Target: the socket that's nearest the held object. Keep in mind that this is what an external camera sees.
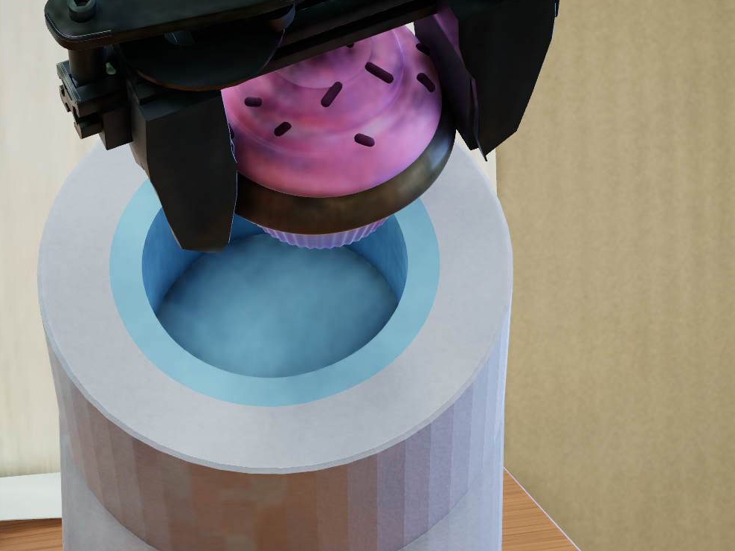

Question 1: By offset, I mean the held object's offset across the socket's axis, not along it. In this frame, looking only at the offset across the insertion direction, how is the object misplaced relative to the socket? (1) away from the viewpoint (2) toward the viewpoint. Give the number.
1

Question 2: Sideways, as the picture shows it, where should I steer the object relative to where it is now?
Further left
